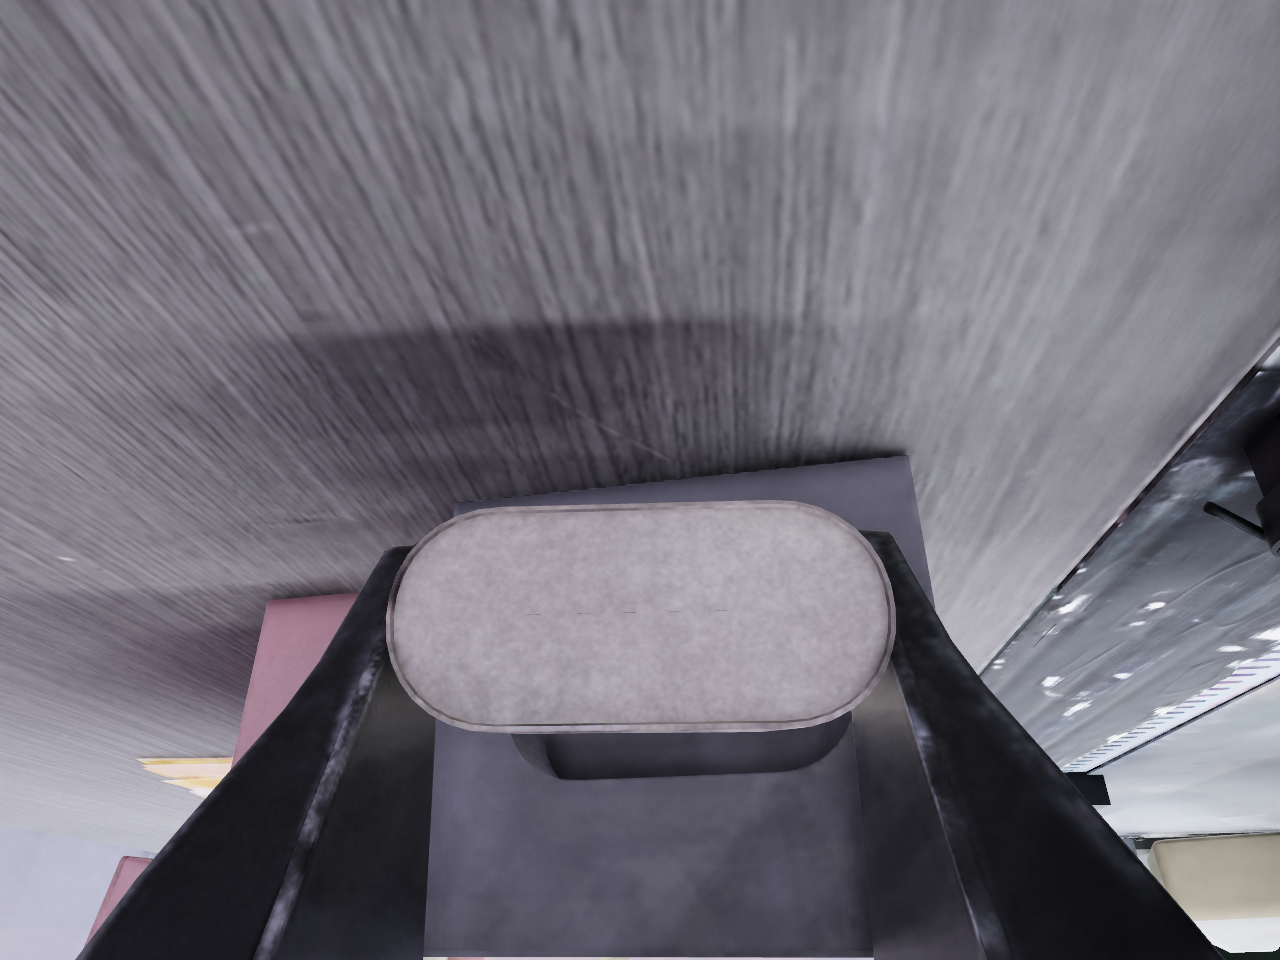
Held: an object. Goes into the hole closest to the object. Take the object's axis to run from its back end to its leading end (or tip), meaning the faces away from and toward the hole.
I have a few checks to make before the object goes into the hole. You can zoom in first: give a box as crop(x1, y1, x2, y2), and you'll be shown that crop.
crop(450, 300, 1110, 960)
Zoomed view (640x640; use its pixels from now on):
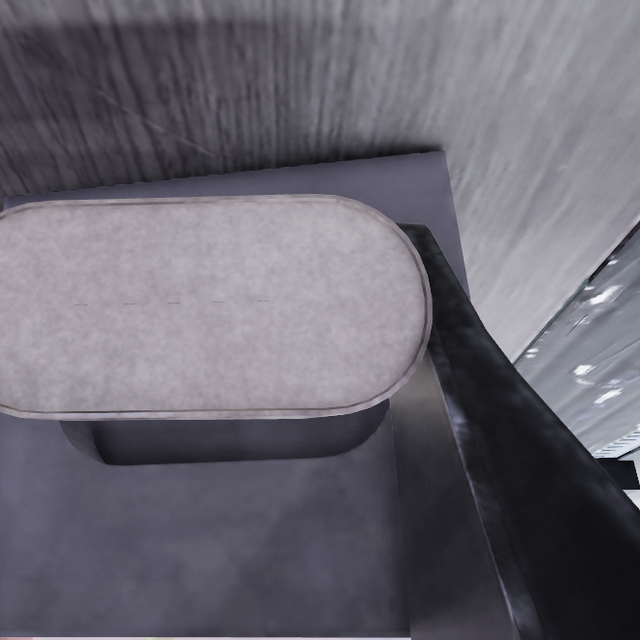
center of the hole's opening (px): [217, 380]
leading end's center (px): [193, 333]
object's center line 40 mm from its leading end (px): [182, 305]
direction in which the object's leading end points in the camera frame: [0.05, 0.29, 0.96]
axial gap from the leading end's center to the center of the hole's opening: 24.1 mm
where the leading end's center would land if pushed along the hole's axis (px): [216, 367]
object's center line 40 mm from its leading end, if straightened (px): [139, 252]
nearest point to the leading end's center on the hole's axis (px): [194, 347]
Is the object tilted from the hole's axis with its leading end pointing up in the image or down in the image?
up
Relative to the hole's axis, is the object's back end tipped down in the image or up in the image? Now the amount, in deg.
down, 12°
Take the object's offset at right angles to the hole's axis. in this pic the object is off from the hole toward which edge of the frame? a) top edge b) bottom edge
a
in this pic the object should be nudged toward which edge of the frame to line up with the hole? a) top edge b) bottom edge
b
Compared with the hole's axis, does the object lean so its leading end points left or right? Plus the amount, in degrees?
left, 9°
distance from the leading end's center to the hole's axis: 2.7 mm
